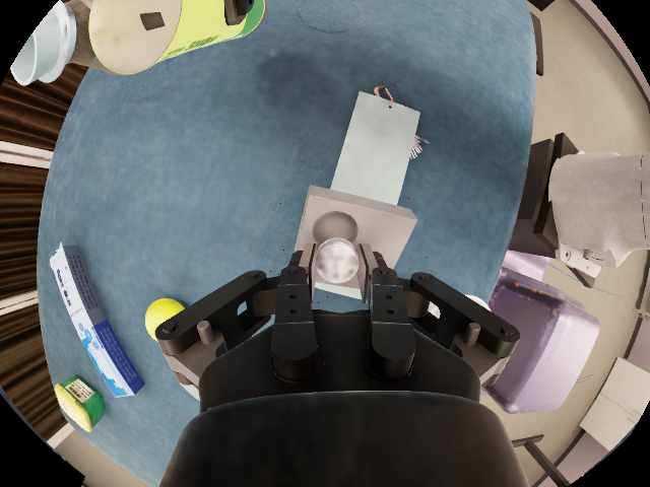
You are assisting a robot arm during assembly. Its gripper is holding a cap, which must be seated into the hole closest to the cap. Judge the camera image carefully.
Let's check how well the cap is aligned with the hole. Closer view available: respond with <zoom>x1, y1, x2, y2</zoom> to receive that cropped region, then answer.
<zoom>280, 210, 400, 330</zoom>
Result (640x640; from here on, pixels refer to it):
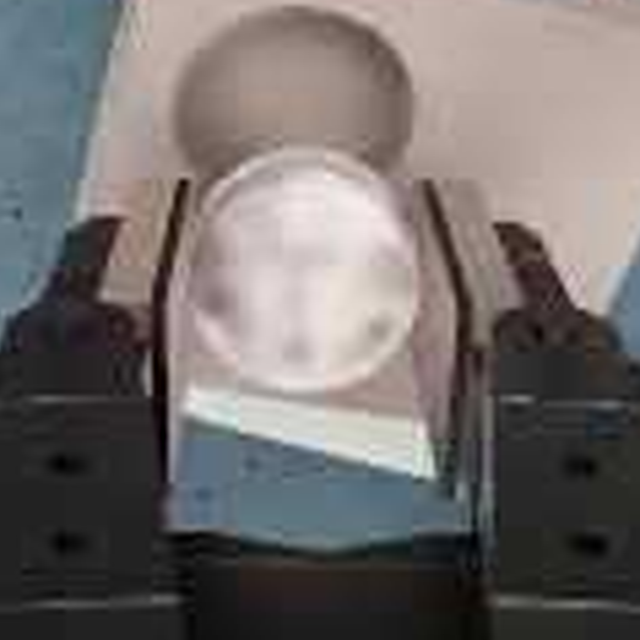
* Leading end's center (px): (303, 257)
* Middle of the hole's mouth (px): (293, 115)
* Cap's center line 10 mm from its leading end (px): (304, 283)
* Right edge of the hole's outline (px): (415, 102)
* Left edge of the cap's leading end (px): (191, 268)
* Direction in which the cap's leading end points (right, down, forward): [0.03, -0.25, 0.97]
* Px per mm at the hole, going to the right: 8.1
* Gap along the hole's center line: 10.1 mm
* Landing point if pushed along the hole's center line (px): (298, 208)
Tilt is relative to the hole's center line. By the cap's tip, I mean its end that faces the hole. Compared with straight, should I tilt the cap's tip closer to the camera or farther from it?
Closer to the camera.
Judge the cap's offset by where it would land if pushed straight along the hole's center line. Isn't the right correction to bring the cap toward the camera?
Yes
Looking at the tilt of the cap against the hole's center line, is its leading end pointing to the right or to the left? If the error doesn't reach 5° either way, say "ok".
ok
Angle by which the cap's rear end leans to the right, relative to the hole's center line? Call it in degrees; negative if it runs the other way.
-1
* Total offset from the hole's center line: 14.3 mm
